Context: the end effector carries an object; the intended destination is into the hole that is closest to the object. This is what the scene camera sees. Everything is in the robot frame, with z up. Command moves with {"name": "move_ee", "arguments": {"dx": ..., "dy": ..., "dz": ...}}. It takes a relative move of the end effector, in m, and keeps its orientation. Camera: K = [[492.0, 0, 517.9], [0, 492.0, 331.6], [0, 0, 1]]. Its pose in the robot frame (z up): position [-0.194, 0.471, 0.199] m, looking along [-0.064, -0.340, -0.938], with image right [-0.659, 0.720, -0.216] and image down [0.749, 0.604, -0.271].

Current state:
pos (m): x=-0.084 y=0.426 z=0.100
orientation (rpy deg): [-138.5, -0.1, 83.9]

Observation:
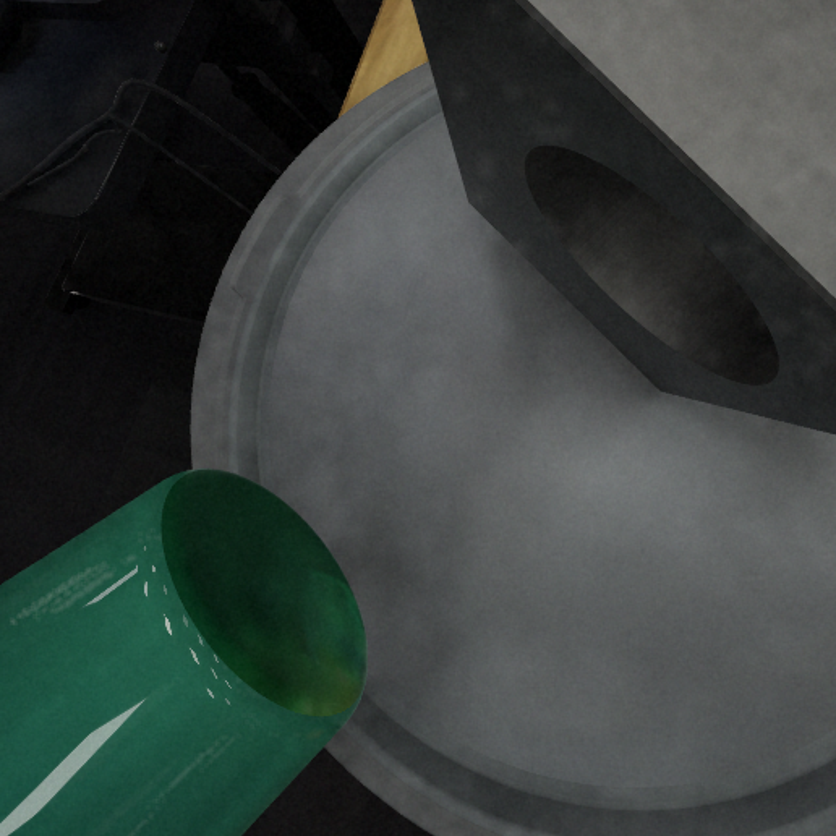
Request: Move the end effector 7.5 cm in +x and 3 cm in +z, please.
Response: {"name": "move_ee", "arguments": {"dx": 0.075, "dy": 0.000, "dz": 0.030}}
